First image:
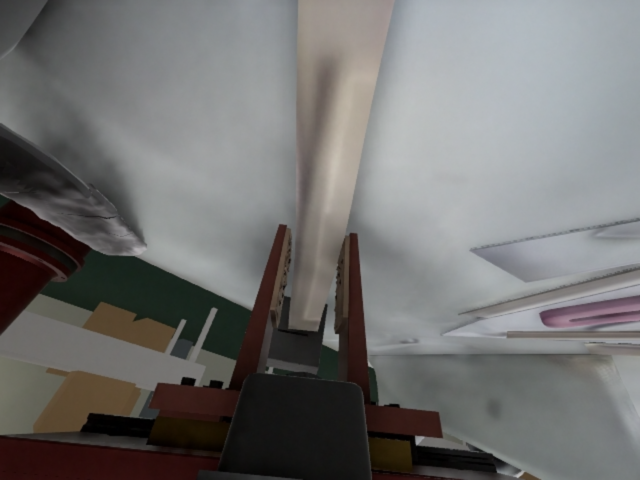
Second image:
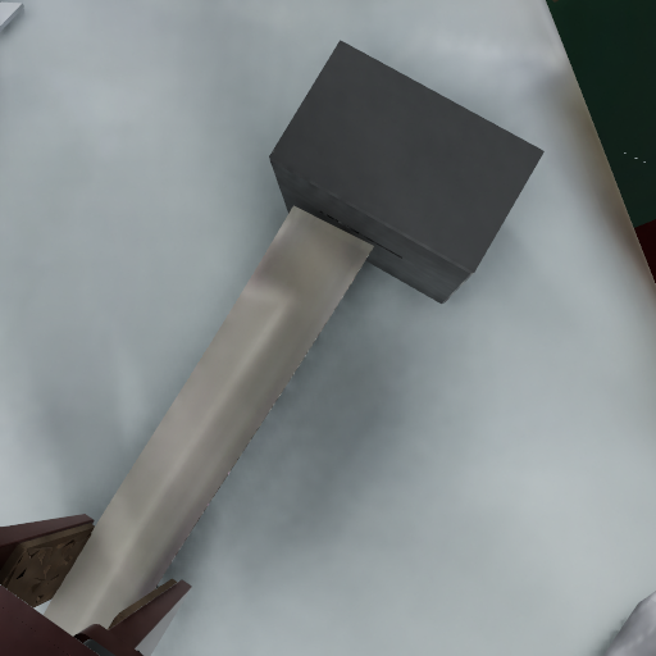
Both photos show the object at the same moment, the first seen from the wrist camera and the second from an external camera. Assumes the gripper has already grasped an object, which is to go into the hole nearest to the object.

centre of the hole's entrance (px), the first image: [292, 332]
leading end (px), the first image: [303, 329]
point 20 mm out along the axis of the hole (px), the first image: [292, 324]
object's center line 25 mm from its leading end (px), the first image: [304, 318]
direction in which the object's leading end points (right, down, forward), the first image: [-0.10, 0.62, 0.77]
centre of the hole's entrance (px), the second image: [360, 234]
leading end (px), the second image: [334, 224]
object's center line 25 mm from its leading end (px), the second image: [287, 302]
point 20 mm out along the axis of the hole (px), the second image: [322, 299]
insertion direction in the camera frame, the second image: [0.51, -0.86, 0.07]
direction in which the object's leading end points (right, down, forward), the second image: [0.51, -0.86, 0.03]
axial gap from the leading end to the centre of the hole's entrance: 0.3 mm
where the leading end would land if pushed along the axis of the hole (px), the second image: [335, 223]
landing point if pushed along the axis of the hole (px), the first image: [303, 329]
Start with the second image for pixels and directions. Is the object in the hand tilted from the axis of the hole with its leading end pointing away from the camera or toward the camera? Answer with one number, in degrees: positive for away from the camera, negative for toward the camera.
-2
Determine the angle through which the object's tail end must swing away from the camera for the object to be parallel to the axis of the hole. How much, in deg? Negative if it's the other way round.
-2
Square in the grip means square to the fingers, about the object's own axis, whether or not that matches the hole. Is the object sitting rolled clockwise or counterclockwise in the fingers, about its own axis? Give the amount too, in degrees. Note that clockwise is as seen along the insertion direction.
0 degrees
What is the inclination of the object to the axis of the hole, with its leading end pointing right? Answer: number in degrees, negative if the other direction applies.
0
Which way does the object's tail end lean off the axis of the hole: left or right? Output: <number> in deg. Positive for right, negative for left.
0
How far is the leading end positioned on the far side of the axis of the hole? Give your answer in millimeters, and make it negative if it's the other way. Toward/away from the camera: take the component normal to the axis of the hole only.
5.0
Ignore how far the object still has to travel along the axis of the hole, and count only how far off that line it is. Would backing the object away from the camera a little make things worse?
Yes
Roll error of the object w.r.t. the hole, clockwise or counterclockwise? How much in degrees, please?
4 degrees counterclockwise
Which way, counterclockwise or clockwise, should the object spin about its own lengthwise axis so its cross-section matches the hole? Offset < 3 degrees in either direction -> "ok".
clockwise
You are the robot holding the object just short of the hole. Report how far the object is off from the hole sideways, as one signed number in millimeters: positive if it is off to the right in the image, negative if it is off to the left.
-7.4 mm
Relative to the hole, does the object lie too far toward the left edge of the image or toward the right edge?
It lies too far toward the left edge.
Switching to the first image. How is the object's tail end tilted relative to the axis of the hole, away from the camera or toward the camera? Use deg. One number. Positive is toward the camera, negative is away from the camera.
-2
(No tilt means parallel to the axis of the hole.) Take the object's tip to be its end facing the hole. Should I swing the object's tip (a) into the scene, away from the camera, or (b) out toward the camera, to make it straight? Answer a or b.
a
